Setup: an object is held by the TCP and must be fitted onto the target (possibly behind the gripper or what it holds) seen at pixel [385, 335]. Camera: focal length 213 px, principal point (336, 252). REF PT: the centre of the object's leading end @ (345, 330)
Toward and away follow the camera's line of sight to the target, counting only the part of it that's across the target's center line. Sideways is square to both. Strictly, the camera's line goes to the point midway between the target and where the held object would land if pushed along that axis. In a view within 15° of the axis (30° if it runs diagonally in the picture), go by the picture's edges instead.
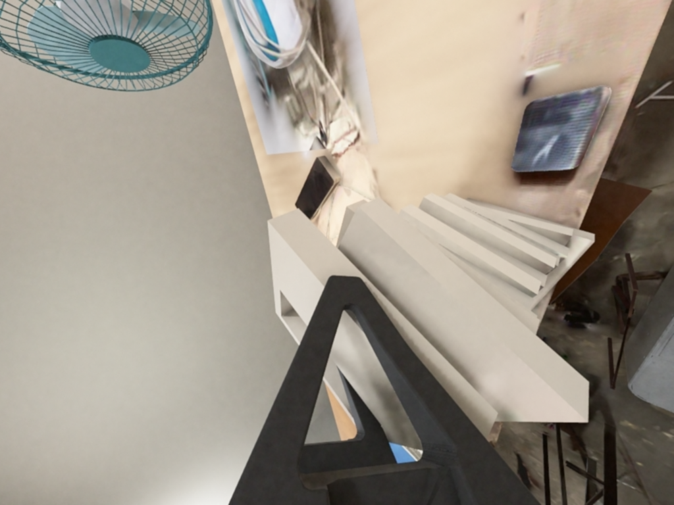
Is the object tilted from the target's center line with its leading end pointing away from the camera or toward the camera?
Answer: Toward
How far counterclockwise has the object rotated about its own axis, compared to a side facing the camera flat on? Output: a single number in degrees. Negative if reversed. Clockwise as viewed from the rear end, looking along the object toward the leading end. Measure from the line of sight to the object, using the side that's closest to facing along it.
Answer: 5
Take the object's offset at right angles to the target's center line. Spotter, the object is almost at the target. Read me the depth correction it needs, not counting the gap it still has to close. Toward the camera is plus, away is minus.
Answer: +8.8 mm
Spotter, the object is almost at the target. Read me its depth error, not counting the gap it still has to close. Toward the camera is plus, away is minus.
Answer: -8.8 mm
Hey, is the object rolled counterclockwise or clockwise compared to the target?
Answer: Counterclockwise
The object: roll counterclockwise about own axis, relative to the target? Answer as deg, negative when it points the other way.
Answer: 4
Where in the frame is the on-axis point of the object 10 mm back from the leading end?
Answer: (334, 340)
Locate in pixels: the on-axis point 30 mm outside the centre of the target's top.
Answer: (355, 368)
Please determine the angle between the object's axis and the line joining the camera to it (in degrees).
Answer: 69°
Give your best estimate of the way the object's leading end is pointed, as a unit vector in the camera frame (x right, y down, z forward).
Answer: [0.74, -0.43, 0.52]
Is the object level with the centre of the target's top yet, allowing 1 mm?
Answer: No
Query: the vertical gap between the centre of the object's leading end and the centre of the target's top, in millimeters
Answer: 15.1 mm
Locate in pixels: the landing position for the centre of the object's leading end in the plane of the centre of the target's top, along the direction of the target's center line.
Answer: (360, 317)
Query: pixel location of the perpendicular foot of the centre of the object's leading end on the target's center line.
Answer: (371, 350)
